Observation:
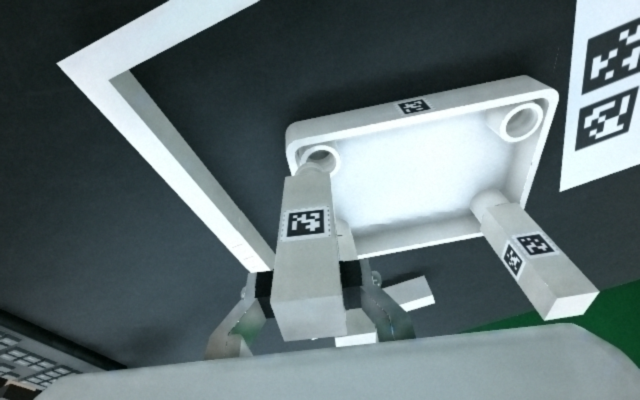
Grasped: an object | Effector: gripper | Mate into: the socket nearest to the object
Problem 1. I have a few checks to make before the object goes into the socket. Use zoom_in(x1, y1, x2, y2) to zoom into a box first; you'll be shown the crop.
zoom_in(260, 130, 390, 260)
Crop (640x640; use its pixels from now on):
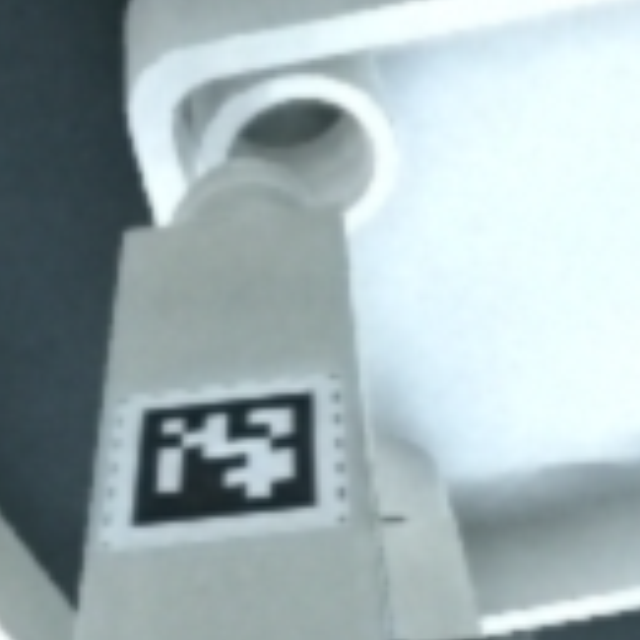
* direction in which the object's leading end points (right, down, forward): [-0.03, -0.58, 0.81]
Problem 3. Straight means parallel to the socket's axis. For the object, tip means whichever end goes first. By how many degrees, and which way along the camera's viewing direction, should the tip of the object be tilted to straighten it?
3.3° toward the camera
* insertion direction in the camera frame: [-0.09, -0.62, 0.78]
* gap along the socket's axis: 12.6 mm
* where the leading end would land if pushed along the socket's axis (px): (243, 169)
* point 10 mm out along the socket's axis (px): (307, 199)
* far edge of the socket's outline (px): (309, 227)
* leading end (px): (248, 212)
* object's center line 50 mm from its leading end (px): (249, 411)
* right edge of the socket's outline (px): (375, 154)
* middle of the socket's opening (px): (301, 165)
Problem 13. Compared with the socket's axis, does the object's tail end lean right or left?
left
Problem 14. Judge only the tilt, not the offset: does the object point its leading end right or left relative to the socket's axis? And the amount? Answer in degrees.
right, 3.4 deg
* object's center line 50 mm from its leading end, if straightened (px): (275, 425)
